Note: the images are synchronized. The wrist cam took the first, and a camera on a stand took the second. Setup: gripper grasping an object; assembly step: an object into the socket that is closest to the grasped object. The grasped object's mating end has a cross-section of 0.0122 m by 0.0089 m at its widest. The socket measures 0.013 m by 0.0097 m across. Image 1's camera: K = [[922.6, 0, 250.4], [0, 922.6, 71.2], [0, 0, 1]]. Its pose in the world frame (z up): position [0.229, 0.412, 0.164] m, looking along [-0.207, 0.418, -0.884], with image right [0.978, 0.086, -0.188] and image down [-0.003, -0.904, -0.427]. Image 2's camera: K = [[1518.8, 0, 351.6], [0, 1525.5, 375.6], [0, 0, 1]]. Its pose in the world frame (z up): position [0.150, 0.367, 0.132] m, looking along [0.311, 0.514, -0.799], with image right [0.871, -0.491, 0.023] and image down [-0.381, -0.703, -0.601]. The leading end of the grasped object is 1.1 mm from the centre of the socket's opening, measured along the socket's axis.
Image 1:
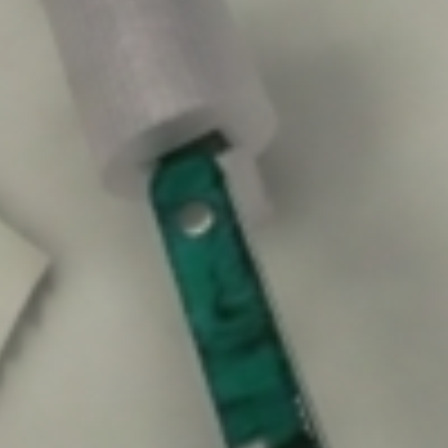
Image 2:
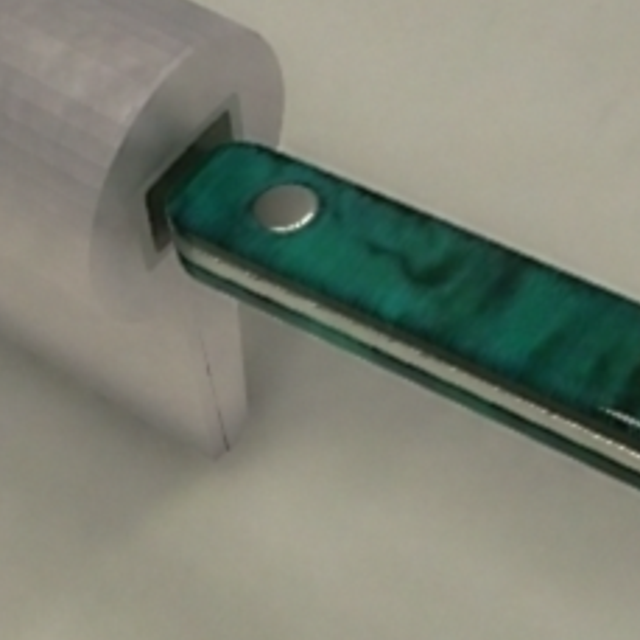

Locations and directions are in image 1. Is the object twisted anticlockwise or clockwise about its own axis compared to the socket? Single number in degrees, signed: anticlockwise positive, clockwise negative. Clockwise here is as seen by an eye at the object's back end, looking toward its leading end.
-1
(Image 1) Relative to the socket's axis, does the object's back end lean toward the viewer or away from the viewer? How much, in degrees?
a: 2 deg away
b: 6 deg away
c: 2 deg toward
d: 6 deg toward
d
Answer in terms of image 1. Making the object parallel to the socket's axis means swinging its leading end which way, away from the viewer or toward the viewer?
toward
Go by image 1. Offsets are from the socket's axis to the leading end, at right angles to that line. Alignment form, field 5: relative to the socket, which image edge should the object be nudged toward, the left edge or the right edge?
Right edge
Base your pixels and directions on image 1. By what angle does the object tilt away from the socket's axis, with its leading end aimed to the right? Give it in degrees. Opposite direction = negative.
1
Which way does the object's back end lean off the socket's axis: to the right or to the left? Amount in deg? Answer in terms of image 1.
left, 1 deg
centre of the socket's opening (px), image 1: (191, 154)
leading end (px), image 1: (182, 164)
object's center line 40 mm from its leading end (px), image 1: (265, 402)
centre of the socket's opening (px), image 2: (192, 182)
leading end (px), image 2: (190, 195)
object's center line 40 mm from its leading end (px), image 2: (562, 365)
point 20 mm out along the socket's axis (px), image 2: (367, 275)
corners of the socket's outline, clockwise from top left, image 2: (229, 104), (237, 172), (156, 259), (142, 193)
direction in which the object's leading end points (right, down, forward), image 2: [-0.82, -0.40, 0.41]
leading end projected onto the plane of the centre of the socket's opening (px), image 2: (180, 190)
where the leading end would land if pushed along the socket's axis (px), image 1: (180, 158)
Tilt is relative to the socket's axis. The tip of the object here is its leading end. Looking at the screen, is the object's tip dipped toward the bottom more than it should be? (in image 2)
Yes
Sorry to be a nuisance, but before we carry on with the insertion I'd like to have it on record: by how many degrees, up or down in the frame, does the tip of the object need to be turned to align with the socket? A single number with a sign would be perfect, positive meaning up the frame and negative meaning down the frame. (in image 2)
+3°
